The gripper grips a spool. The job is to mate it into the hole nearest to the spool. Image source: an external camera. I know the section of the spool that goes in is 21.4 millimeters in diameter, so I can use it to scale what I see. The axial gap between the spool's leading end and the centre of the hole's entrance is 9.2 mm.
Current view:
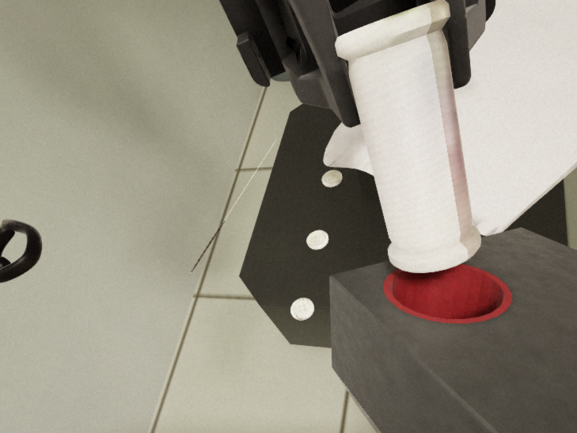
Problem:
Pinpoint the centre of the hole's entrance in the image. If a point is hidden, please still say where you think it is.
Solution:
(445, 288)
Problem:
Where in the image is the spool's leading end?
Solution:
(434, 252)
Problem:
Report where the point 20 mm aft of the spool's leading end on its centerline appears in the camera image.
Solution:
(419, 171)
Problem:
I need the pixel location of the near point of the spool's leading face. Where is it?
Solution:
(431, 274)
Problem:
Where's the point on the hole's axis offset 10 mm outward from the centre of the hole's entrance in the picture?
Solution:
(450, 252)
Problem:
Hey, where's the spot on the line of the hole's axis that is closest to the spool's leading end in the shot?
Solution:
(449, 255)
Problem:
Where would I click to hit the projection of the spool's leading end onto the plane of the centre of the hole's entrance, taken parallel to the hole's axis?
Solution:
(430, 285)
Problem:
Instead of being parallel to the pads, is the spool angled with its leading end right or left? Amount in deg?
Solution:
3 deg left
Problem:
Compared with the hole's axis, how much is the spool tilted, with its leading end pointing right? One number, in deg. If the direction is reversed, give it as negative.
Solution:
15
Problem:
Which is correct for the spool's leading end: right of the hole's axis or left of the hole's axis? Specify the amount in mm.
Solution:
3.7 mm left
